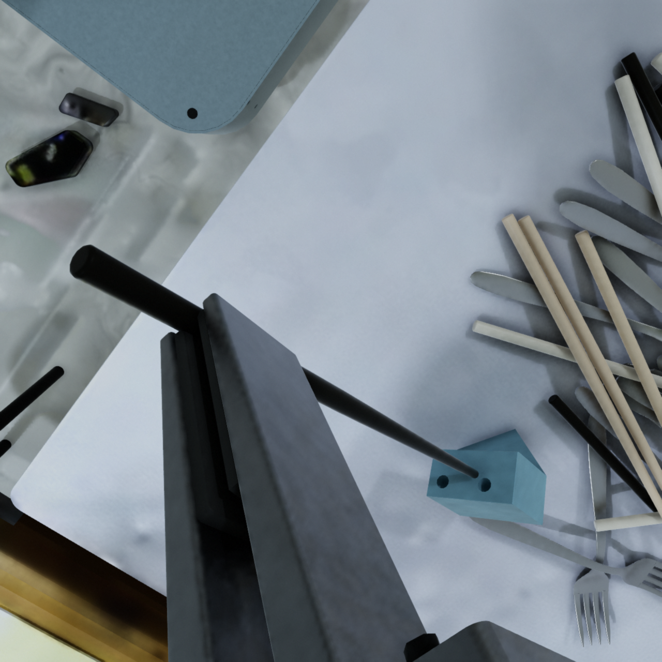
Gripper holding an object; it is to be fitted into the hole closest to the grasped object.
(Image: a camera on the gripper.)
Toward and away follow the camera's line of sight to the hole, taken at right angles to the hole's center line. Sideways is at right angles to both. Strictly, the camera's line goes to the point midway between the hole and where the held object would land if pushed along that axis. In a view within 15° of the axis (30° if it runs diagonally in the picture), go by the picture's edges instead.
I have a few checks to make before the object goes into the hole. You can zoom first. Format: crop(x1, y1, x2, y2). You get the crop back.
crop(420, 430, 520, 530)
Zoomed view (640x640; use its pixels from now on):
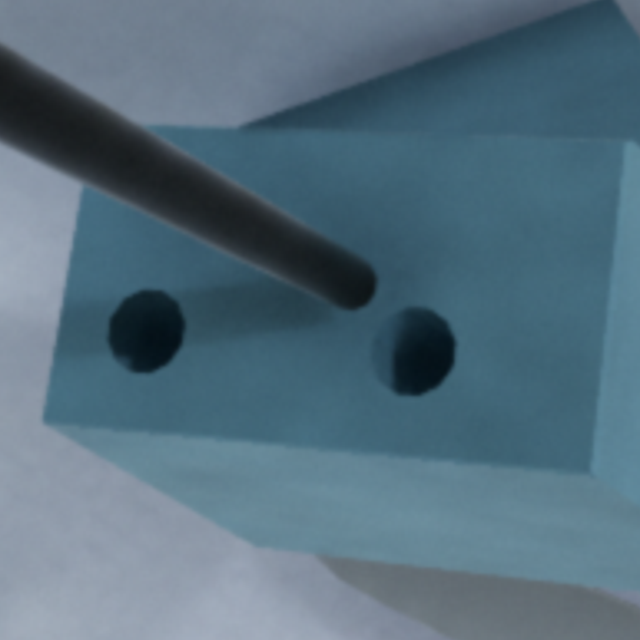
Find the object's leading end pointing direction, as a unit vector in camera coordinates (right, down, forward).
[0.51, 0.37, 0.77]
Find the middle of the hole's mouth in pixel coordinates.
(413, 351)
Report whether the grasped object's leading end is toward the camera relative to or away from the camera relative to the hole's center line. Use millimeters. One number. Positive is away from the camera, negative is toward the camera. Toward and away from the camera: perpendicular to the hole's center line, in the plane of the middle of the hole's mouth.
5.9
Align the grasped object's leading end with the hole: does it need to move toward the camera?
Yes
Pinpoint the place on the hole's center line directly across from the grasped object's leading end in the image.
(396, 339)
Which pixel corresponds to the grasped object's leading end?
(352, 284)
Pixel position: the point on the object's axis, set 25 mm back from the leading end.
(249, 228)
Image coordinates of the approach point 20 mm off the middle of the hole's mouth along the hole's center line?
(300, 272)
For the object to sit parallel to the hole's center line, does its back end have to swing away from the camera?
Yes
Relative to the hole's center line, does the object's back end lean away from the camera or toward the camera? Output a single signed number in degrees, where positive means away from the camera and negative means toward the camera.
-11.4
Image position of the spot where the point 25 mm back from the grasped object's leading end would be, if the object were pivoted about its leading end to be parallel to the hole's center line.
(208, 181)
